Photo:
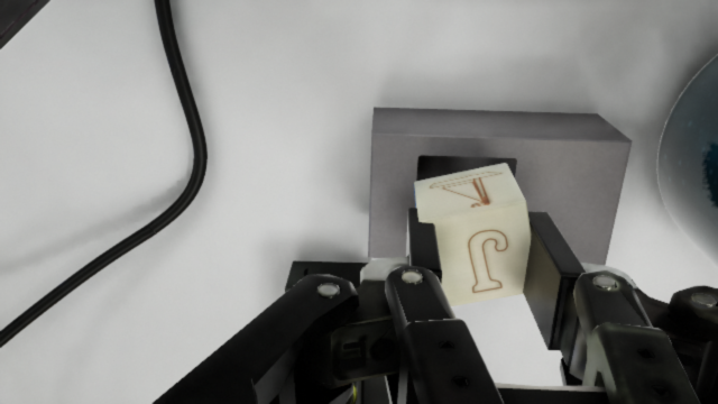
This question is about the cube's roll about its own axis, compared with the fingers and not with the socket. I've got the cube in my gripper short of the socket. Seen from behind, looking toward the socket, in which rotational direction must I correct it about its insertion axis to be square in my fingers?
Clockwise
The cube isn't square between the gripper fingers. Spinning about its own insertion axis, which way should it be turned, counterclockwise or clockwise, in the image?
clockwise
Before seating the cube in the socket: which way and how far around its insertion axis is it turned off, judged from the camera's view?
counterclockwise 15°
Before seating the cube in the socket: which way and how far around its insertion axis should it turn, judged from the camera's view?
clockwise 15°
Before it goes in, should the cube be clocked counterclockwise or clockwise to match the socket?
clockwise
